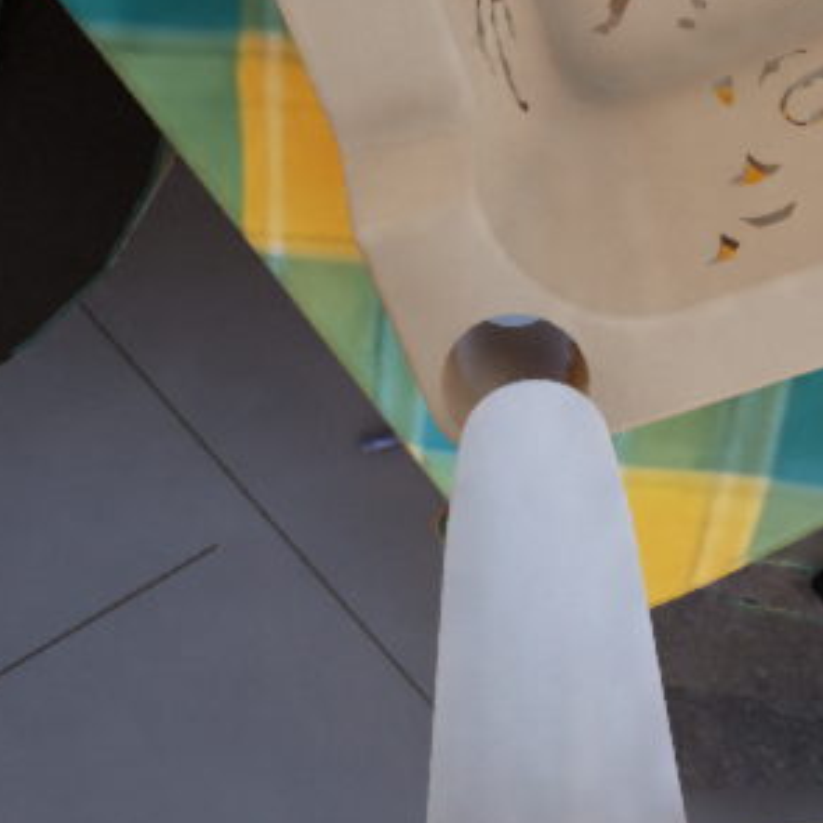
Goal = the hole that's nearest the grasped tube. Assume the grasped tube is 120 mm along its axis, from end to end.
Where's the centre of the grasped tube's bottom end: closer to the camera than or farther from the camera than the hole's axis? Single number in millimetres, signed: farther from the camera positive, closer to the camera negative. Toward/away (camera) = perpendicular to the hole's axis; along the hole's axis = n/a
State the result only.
-0.2

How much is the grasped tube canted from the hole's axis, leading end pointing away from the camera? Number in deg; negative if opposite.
2

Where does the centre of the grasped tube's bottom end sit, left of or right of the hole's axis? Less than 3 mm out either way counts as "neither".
neither

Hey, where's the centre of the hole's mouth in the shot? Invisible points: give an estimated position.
(515, 385)

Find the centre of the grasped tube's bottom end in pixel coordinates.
(535, 448)

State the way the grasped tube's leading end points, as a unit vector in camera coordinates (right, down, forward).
[-0.01, -0.61, 0.79]

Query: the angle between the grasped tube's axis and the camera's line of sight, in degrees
27

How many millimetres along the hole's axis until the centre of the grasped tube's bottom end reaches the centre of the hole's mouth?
14.6 mm

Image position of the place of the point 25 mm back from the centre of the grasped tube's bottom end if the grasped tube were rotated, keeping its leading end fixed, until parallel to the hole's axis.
(540, 590)

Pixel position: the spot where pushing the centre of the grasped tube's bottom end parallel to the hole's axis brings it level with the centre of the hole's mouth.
(532, 383)
